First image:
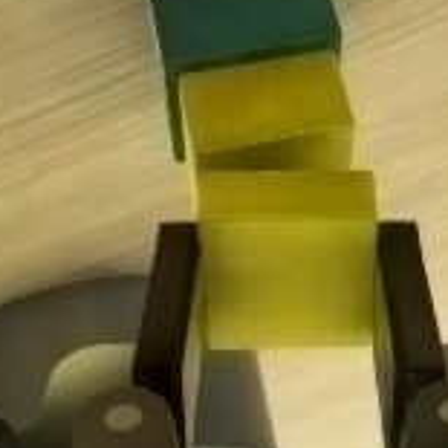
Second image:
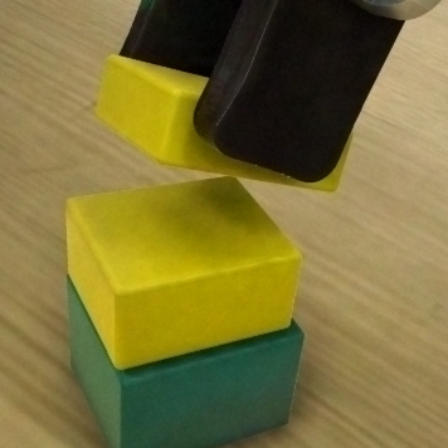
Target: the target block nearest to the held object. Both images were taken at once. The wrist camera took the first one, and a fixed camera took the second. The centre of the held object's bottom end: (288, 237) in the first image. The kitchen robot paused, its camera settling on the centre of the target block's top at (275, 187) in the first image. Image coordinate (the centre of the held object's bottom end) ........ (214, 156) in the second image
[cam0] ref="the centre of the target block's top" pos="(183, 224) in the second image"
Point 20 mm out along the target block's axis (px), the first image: (300, 291)
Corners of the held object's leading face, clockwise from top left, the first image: (200, 168), (375, 166), (369, 299), (209, 301)
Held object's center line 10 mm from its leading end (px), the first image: (288, 283)
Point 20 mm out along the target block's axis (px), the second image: (189, 117)
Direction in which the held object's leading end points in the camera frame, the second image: [-0.29, 0.92, 0.26]
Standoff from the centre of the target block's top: 12.2 mm
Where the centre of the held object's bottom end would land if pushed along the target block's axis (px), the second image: (209, 218)
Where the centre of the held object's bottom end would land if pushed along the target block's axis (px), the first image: (273, 174)
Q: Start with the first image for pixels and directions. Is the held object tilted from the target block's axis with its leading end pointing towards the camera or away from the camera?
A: Away
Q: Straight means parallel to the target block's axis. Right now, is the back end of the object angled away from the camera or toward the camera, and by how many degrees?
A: Toward the camera, 18.4 degrees
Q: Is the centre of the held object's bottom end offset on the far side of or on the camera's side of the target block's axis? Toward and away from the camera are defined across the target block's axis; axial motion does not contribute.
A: Camera's side
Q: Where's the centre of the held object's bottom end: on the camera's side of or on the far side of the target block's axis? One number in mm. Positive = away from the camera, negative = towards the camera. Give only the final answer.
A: -5.0
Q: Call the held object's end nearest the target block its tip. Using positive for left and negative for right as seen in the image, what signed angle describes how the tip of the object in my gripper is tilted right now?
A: -10.1°
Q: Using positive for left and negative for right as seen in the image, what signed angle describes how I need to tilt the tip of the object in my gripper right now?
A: 10.1°
